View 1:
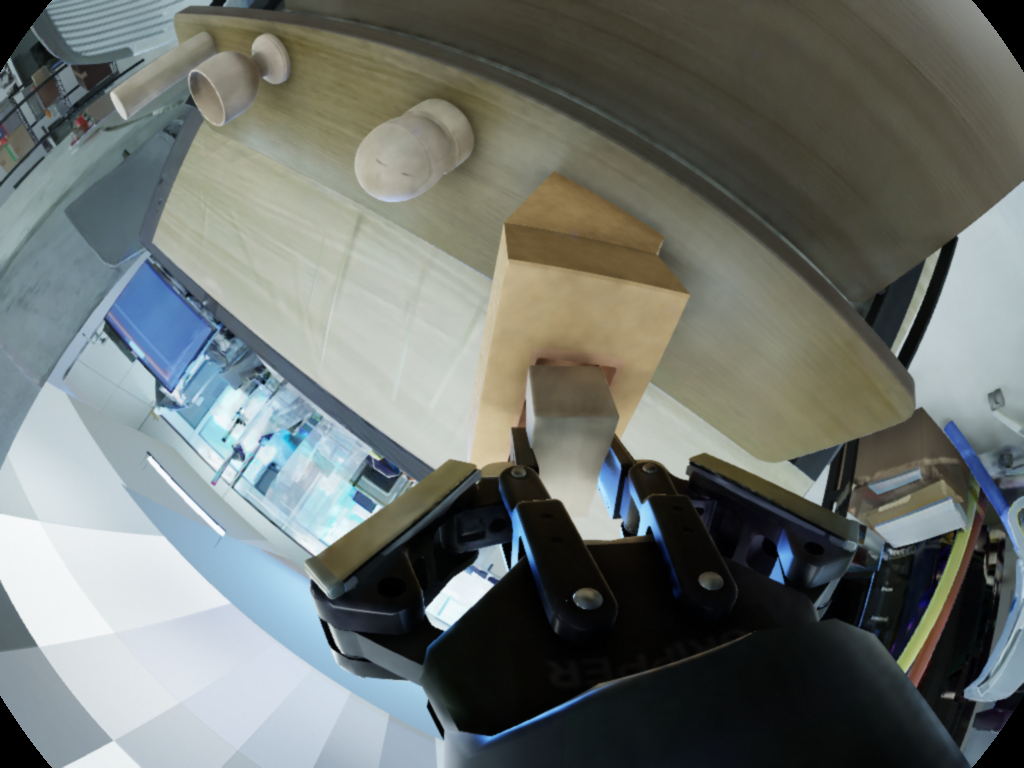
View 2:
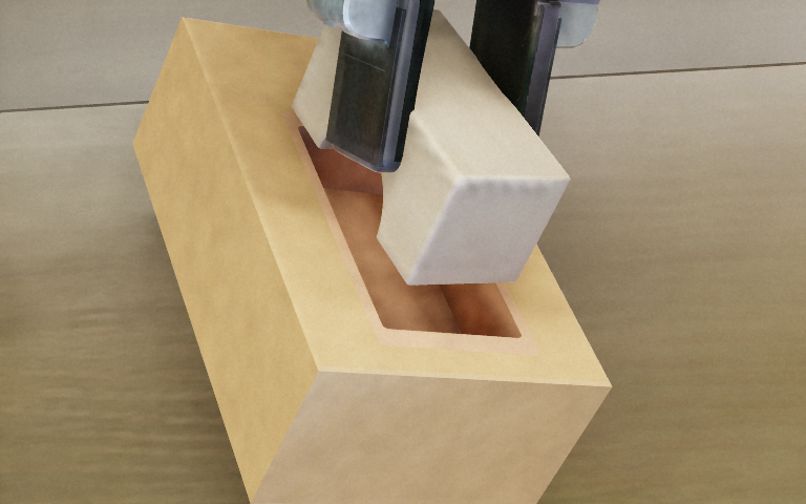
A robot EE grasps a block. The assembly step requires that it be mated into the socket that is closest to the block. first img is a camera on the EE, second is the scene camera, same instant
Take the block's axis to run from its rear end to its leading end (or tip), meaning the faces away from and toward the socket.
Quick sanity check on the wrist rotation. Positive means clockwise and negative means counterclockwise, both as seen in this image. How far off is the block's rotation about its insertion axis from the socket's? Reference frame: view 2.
-8°
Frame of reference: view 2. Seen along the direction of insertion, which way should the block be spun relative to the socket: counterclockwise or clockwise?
It should be spun clockwise.
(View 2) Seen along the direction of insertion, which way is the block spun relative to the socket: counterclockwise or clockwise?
It's spun counterclockwise.
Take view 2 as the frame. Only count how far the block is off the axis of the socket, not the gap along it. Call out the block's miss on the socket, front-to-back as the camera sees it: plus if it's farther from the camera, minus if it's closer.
+2.1 mm
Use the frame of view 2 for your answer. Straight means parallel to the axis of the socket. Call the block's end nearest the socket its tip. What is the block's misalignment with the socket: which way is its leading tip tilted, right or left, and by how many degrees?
Right, 2 degrees
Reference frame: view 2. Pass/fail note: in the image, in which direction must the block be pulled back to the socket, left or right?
Right
